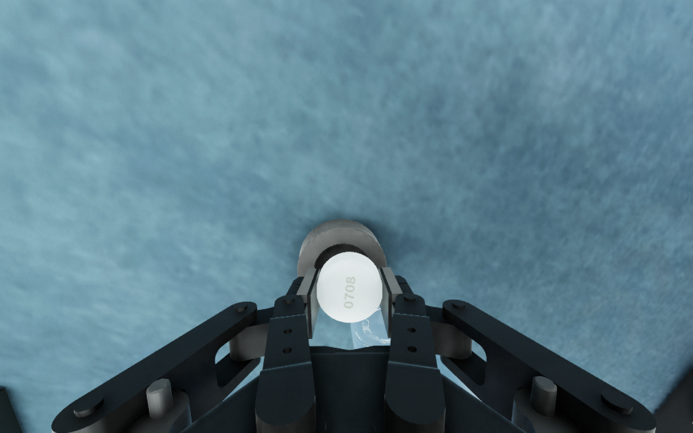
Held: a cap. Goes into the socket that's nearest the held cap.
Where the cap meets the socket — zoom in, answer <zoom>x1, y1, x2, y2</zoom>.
<zoom>290, 220, 410, 340</zoom>
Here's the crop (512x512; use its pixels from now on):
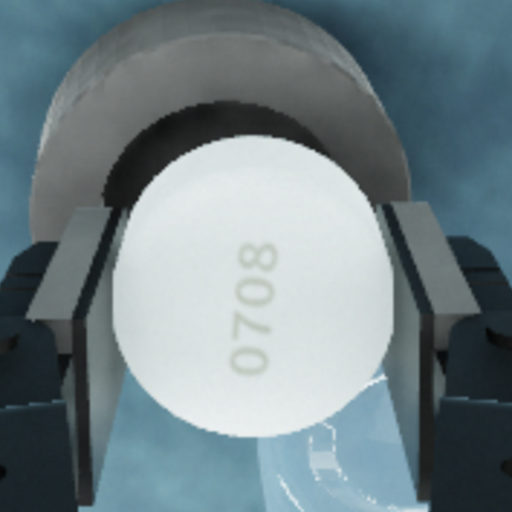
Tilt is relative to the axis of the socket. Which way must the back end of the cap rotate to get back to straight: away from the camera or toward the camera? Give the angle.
Away from the camera, 7.4°
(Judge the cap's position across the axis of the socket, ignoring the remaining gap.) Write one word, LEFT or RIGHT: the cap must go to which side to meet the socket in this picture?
LEFT
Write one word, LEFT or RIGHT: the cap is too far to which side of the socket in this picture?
RIGHT
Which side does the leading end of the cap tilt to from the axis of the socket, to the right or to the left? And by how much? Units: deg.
4.2° right
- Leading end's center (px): [252, 256]
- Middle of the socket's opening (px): [223, 215]
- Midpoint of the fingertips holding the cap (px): [252, 288]
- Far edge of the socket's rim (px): [242, 321]
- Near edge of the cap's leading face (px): [232, 134]
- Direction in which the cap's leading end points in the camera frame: [0.00, -0.16, 0.99]
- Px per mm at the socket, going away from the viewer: 6.0
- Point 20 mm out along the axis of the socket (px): [234, 286]
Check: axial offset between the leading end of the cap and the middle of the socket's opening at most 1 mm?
No
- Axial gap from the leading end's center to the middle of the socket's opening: 13.0 mm
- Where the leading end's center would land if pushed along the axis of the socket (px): [243, 213]
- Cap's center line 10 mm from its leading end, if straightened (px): [260, 295]
